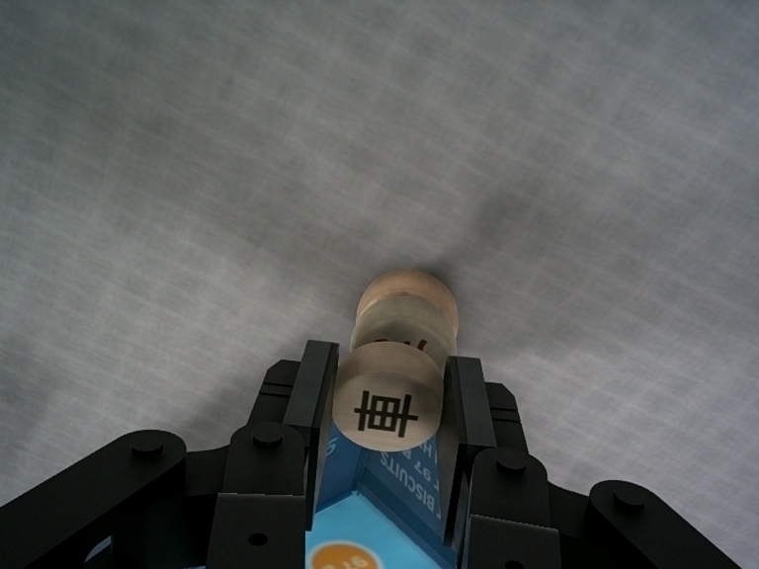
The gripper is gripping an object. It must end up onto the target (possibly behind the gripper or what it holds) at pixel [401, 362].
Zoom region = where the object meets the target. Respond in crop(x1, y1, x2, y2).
crop(290, 210, 510, 430)
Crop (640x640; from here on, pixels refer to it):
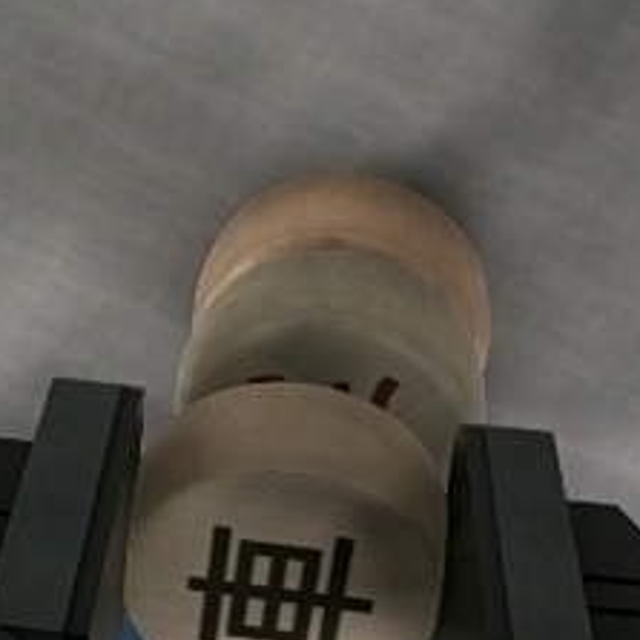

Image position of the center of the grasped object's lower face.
(289, 498)

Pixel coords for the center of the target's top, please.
(324, 444)

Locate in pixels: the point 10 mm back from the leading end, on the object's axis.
(281, 589)

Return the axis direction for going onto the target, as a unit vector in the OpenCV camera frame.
[0.11, -0.54, 0.83]

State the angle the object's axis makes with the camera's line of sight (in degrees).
42°

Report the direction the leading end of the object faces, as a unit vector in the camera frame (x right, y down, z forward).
[0.07, -0.58, 0.81]

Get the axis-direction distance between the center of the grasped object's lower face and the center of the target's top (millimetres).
7.7 mm

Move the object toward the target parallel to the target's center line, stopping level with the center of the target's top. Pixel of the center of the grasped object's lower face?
(298, 437)

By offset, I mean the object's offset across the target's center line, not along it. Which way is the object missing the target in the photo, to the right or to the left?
It's missing it to the left.

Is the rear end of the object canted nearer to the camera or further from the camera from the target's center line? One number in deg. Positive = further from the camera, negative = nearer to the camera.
2

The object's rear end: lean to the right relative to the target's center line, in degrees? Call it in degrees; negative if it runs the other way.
3

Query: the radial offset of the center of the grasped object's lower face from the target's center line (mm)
2.1 mm
